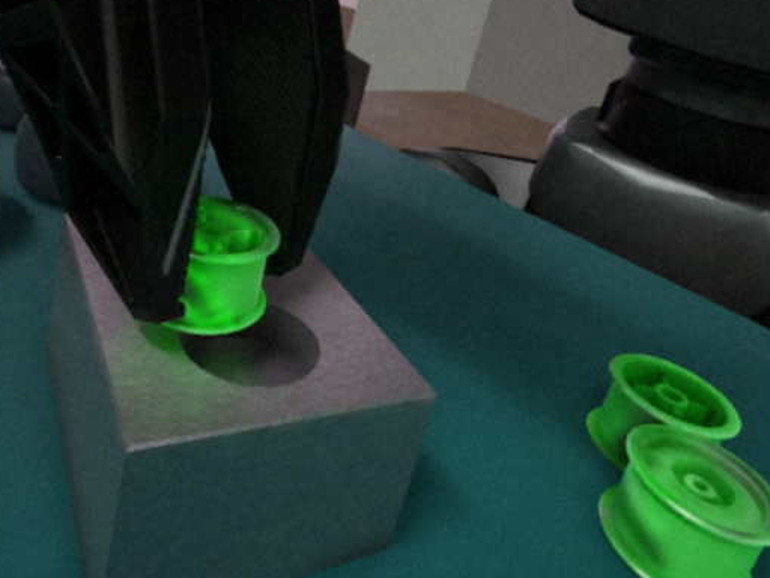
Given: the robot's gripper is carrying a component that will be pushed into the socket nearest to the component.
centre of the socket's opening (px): (250, 338)
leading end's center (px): (201, 295)
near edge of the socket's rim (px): (244, 385)
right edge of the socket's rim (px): (320, 351)
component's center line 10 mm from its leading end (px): (211, 238)
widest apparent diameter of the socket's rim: 143 px
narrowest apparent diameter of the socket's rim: 84 px
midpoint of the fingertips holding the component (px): (216, 297)
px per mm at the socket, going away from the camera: 3.9
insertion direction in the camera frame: [-0.22, 0.93, 0.29]
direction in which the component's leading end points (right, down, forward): [-0.22, 0.92, 0.32]
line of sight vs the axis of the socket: 56°
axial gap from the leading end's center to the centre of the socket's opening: 0.3 cm
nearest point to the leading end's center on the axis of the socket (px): (255, 320)
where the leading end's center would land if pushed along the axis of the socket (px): (197, 313)
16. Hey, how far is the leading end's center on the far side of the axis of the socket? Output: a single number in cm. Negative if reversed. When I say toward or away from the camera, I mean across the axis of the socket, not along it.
+0.4
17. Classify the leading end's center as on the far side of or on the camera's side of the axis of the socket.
far side
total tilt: 2°
